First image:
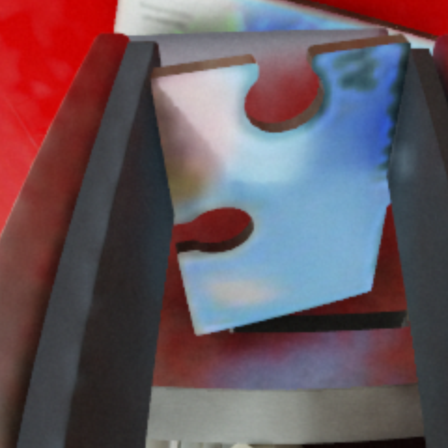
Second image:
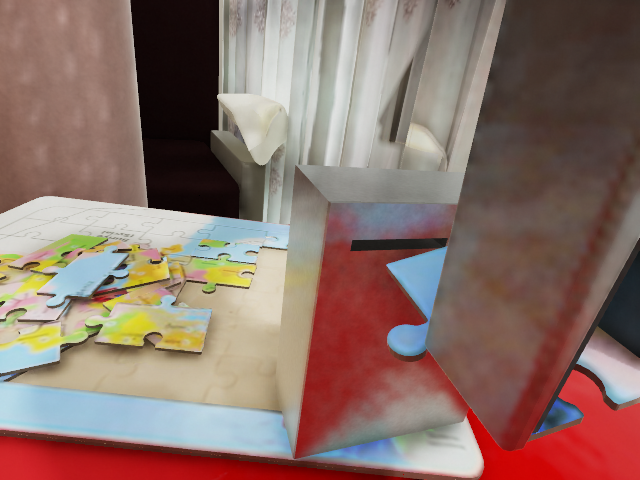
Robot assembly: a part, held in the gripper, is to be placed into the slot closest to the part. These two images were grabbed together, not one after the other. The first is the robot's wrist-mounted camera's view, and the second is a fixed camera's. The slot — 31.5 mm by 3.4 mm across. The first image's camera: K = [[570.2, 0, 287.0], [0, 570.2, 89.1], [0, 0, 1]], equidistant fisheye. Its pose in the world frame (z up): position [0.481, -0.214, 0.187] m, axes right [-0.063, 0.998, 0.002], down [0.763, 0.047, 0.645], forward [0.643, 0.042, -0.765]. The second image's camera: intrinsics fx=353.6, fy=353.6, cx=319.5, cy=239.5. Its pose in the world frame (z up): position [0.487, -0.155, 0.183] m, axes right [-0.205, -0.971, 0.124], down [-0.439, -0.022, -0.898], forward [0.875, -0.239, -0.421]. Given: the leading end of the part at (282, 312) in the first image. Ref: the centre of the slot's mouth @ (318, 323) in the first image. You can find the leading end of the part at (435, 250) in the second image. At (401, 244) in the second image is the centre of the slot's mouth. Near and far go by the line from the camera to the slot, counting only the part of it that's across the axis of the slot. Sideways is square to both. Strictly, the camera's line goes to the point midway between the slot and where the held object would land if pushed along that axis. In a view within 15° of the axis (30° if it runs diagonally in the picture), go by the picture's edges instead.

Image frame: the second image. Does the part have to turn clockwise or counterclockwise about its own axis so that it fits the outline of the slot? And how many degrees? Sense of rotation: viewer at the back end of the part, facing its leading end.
Clockwise, 16°
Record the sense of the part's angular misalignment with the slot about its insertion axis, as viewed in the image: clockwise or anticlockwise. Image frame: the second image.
anticlockwise
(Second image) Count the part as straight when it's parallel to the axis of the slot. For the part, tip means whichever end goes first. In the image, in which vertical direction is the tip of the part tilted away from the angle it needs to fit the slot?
Up
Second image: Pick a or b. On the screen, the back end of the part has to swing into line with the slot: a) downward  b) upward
b
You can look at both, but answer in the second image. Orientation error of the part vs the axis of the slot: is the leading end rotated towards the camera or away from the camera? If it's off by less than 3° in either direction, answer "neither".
neither
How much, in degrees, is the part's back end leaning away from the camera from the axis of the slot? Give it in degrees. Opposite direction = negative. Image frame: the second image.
0
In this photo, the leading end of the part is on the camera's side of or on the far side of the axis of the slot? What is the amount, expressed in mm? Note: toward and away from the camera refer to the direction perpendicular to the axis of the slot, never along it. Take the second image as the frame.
Far side, 4.1 mm
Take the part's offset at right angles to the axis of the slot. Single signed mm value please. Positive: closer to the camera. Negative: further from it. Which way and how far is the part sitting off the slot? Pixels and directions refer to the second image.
-4.1
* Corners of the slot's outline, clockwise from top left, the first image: (229, 315), (406, 310), (408, 327), (228, 332)
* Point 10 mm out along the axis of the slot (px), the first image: (319, 296)
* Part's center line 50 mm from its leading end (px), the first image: (291, 53)
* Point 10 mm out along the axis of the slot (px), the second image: (419, 261)
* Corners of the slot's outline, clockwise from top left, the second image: (352, 240), (447, 237), (444, 248), (350, 251)
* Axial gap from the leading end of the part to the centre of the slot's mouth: 7.4 mm
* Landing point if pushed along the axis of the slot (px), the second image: (420, 239)
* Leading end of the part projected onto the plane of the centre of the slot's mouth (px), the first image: (283, 332)
